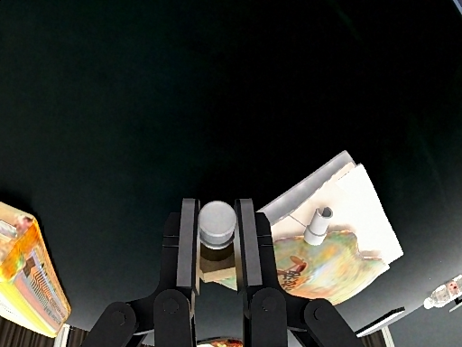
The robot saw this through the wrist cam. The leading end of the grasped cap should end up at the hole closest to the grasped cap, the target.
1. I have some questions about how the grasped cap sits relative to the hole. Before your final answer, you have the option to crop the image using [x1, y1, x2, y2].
[160, 200, 260, 300]
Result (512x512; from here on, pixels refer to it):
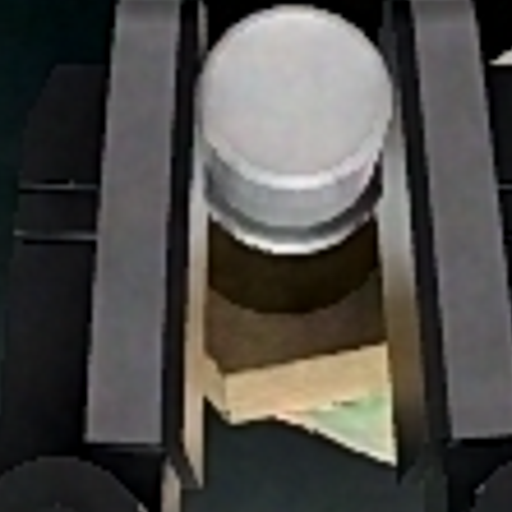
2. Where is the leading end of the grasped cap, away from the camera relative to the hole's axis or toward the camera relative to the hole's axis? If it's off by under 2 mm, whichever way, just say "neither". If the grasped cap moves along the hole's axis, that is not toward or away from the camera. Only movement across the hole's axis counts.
neither
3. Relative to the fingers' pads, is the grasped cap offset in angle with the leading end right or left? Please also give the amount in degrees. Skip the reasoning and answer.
0°
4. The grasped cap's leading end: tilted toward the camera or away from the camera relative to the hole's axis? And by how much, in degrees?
8° away
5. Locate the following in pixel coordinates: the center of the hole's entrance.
(283, 212)
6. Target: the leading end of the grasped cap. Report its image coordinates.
(290, 156)
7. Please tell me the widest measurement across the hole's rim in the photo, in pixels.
217
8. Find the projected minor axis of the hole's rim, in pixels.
199
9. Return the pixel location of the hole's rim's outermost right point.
(392, 218)
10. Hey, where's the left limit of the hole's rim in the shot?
(175, 204)
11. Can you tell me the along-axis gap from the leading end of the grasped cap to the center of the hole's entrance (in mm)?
14.2
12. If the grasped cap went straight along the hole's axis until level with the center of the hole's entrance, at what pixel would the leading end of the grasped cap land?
(286, 209)
